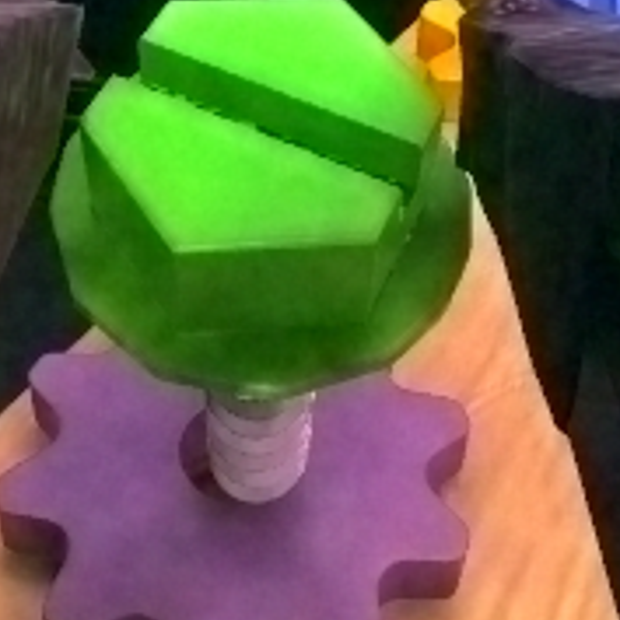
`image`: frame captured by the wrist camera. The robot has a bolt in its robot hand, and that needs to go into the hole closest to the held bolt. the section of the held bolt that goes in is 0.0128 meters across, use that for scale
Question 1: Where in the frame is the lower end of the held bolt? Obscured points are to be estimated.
(257, 455)
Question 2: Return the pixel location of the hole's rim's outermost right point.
(297, 449)
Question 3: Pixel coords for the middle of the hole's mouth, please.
(238, 448)
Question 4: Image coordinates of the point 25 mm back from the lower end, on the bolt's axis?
(259, 344)
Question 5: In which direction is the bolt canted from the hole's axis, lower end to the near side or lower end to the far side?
Far side
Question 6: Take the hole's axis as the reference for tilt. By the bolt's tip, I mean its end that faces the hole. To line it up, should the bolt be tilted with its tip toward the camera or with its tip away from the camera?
Tilt it 10° with its tip toward the camera.
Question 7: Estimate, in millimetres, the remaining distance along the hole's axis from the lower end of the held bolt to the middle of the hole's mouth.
3.5 mm
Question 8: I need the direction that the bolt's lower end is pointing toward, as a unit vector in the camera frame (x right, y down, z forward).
[-0.01, 0.68, 0.74]
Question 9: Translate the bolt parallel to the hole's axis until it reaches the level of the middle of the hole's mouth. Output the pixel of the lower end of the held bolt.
(257, 473)
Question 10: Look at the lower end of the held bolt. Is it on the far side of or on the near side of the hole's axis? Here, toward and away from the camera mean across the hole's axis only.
Near side
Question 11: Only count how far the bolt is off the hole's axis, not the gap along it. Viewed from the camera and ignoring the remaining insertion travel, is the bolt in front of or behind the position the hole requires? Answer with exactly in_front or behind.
in_front
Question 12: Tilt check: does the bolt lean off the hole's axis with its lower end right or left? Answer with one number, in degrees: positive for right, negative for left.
0
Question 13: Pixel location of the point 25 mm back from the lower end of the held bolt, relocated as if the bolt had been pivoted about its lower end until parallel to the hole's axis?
(262, 307)
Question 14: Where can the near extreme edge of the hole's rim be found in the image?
(236, 502)
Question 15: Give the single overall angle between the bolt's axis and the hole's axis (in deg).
10
